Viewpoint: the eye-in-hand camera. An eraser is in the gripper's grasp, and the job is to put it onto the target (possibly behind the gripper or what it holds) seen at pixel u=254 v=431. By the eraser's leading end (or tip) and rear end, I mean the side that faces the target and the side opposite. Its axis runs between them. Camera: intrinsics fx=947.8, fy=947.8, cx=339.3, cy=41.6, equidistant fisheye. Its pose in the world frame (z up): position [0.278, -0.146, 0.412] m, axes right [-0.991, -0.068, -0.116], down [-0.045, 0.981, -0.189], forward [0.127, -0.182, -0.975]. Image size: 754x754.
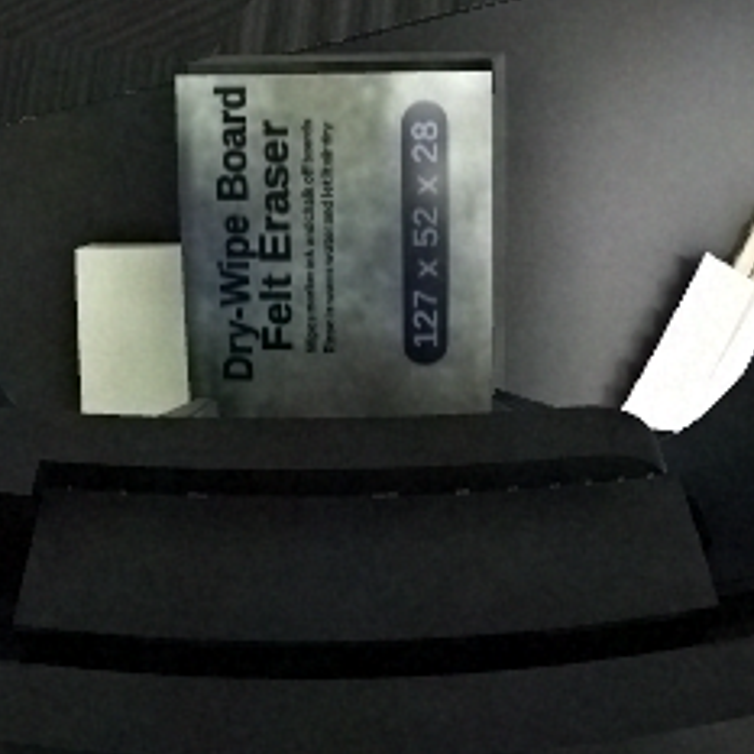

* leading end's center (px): (363, 387)
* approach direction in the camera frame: [0.12, 0.19, 0.98]
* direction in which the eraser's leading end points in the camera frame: [0.04, 0.02, 1.00]
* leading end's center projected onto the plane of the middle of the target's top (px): (369, 375)

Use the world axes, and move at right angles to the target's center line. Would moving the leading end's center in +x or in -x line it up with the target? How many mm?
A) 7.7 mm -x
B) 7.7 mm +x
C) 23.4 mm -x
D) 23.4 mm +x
D

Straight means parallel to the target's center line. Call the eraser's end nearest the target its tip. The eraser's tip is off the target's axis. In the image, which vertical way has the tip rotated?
Up

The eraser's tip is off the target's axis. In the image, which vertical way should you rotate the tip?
Down

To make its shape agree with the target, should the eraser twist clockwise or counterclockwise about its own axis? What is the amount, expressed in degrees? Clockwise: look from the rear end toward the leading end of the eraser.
counterclockwise, 2°

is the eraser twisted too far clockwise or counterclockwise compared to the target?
clockwise

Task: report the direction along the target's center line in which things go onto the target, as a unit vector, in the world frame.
[0.00, 0.00, -1.00]

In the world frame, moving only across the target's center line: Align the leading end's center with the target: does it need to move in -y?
no

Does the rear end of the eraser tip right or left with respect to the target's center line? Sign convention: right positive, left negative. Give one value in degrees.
+4

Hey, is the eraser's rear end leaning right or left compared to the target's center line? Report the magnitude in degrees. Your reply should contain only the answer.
right, 4°

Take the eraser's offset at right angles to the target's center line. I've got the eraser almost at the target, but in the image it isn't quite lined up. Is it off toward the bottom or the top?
top

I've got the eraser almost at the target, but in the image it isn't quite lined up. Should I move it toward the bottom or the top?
bottom

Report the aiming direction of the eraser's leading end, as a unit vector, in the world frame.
[0.09, -0.17, -0.98]

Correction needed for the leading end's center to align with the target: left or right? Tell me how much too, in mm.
left, 24.3 mm

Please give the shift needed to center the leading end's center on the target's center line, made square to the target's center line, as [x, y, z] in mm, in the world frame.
[23.4, 14.5, 0.0]
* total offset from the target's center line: 27.5 mm
